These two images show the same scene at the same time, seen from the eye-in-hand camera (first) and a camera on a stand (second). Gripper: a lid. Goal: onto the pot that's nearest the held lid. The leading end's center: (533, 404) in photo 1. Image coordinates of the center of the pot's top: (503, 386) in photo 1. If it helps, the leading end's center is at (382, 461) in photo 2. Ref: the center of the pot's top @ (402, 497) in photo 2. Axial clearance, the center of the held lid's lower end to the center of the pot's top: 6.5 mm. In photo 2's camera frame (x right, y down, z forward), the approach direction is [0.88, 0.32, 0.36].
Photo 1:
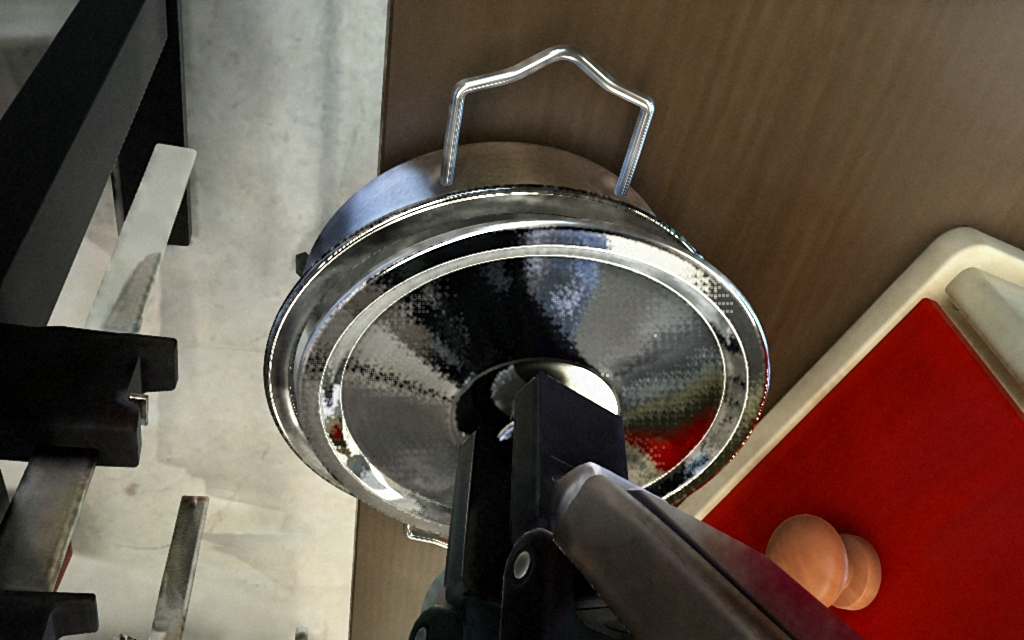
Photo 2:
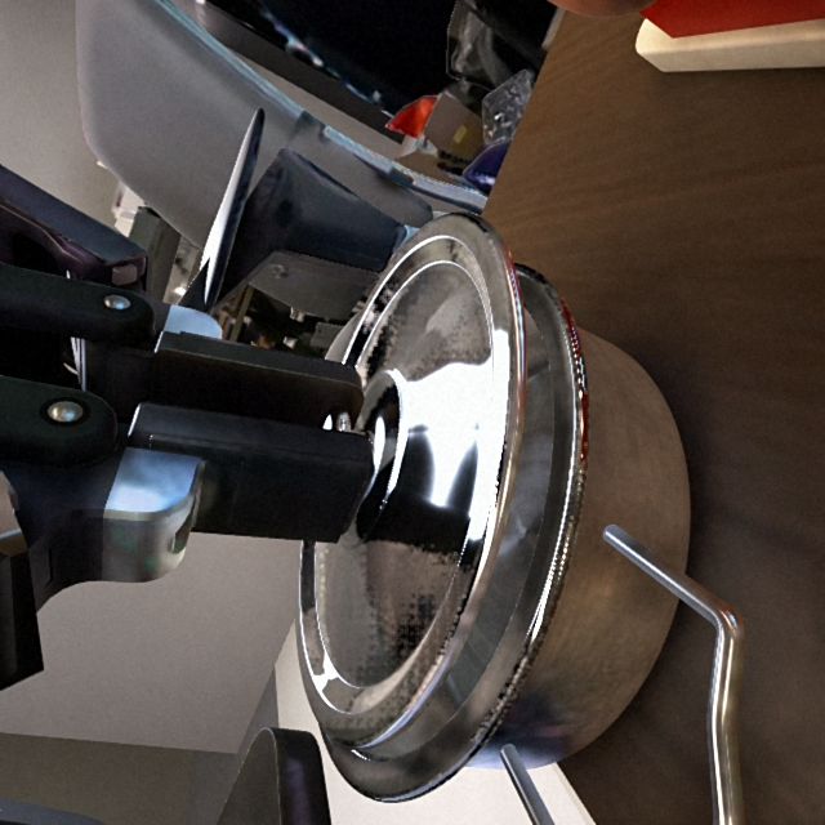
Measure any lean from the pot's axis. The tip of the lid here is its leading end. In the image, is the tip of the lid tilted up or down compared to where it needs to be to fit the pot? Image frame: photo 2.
up
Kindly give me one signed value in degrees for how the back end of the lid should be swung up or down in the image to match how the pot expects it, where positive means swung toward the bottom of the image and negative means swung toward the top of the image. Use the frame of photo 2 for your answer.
-4.7°
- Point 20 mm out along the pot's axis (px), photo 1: (515, 459)
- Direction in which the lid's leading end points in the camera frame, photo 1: [-0.05, -0.67, 0.74]
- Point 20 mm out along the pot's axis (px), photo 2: (308, 469)
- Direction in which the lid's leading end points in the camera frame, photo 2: [0.90, 0.24, 0.37]
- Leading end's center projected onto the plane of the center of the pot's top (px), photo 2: (411, 470)
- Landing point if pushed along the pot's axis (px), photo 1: (529, 382)
